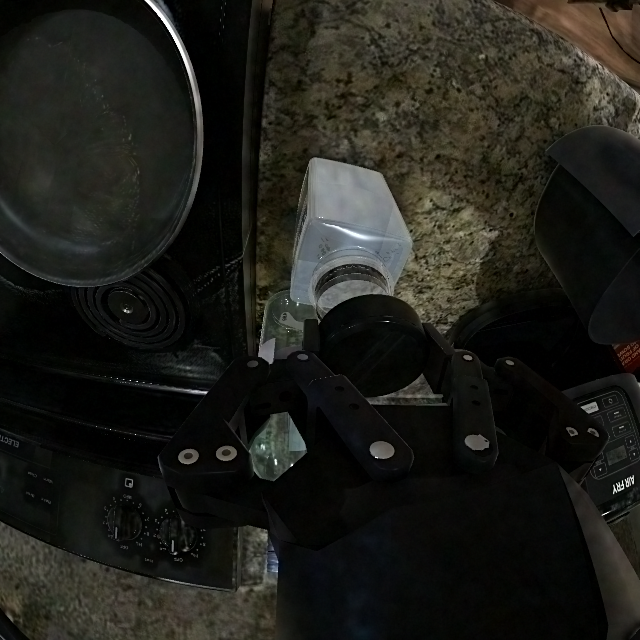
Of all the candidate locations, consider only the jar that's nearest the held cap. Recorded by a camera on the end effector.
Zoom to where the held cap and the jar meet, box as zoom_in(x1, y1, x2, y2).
zoom_in(200, 200, 430, 430)
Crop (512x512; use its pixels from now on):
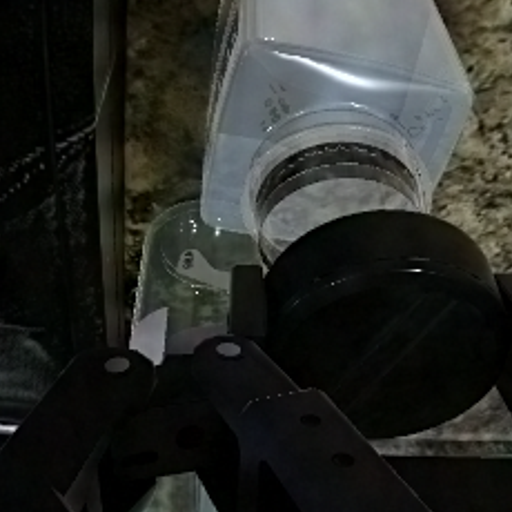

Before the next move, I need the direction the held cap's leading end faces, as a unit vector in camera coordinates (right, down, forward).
[-0.01, -0.65, 0.76]

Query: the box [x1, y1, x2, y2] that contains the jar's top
[253, 173, 429, 300]

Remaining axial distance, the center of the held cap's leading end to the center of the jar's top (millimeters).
34 mm

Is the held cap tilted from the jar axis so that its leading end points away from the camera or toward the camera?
Away

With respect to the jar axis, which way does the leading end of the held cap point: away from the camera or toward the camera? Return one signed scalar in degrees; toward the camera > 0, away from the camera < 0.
-6

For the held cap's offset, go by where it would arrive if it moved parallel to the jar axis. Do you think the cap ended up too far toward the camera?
Yes

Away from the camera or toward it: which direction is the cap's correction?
Away from the camera.

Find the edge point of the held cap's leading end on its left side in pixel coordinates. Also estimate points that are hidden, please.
(259, 320)

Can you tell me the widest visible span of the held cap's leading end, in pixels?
237

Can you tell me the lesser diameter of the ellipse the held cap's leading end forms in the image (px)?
171

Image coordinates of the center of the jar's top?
(342, 242)

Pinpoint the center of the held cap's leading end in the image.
(377, 303)

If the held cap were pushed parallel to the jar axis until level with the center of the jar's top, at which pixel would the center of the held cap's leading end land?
(361, 205)
